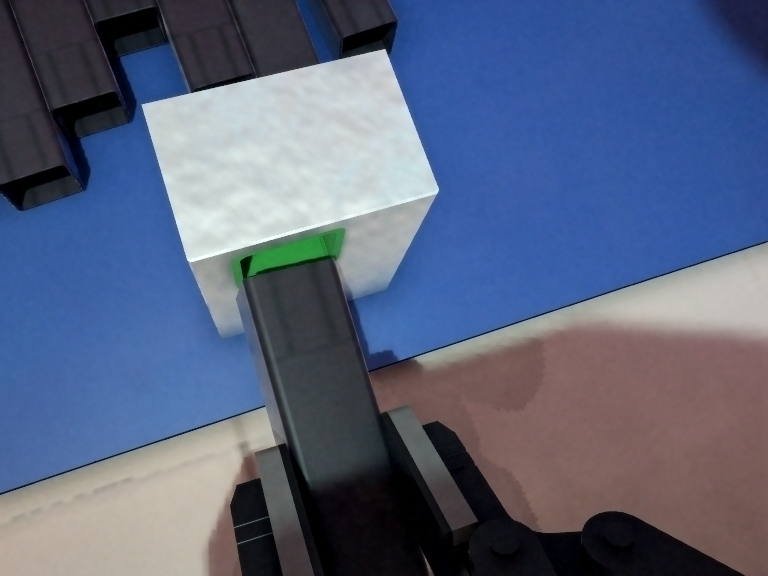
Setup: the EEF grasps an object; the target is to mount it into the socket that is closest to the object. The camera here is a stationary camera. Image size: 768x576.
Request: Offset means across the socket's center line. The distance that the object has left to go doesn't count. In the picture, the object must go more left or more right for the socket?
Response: More right

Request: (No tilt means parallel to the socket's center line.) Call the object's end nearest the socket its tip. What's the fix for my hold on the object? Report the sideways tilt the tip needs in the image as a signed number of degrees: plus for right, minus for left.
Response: -2°

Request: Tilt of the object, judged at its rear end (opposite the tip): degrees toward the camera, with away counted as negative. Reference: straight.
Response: -3°

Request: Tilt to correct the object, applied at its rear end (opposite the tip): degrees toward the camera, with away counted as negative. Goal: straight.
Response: 3°

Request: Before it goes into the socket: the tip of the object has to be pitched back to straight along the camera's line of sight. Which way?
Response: Away from the lens
